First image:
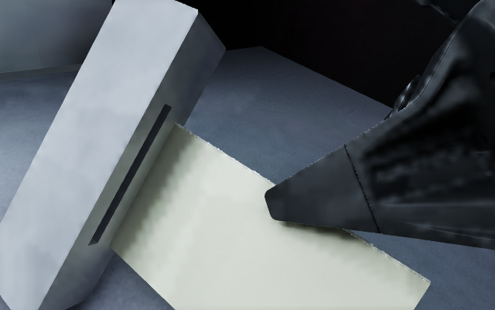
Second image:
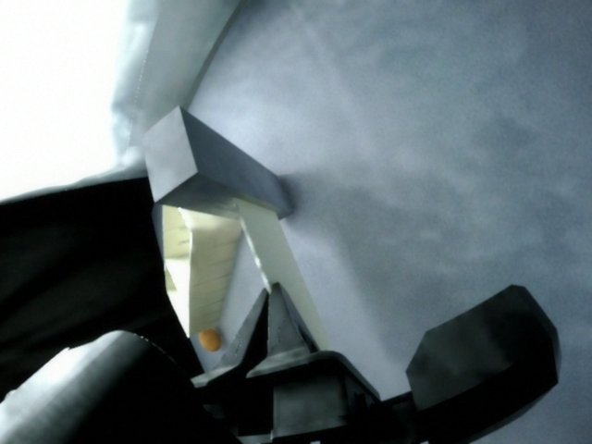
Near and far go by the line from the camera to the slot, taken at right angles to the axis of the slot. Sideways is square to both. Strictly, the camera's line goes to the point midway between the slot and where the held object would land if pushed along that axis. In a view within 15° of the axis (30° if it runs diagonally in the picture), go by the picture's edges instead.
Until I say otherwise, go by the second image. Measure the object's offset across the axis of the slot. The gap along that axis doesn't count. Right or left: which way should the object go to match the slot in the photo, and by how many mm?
Left, 11.2 mm

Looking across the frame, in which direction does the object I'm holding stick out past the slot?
To the right.
